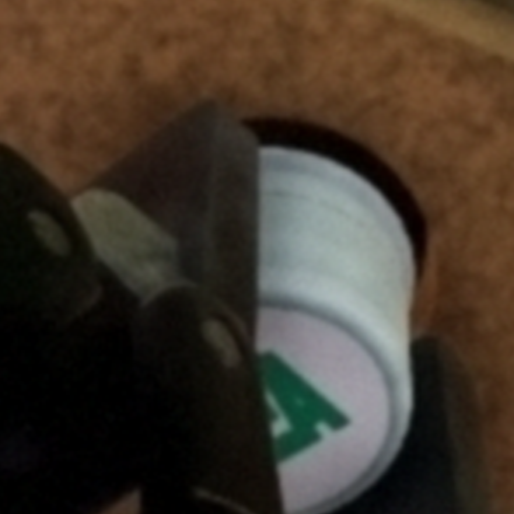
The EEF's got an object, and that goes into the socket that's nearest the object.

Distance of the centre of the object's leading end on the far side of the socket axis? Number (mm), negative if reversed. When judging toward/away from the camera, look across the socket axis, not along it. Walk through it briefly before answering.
Leading end at (264, 277), socket at (265, 282)
Gap along the axis ≈ 4.1 mm
Pushed straight in, it lands at (264, 263)
Its miss has a component of 18.7 px toward the camera
Scale that way ≈ 8.47 px/mm
Offset = 18.7 / 8.47 = 2.2 mm
So: -2.2
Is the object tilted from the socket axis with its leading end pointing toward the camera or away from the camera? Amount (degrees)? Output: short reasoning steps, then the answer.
Leading end at (264, 277)
10 mm back along its center line: (262, 331)
If it were straight, that would be at (262, 312)
The difference has a component of 20.0 px away from the camera
At about 9.06 px/mm, that's 20.0 / 9.06 = 2.2 mm
Its rear end leans asin(2.2 / 10) = 13° that way, so its leading end points toward the camera
So: toward, 13°
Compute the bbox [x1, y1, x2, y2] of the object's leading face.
[112, 147, 413, 397]
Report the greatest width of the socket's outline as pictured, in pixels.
344 px
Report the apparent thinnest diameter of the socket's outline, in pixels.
321 px
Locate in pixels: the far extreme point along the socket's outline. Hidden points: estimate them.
(258, 440)
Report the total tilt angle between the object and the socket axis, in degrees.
13°
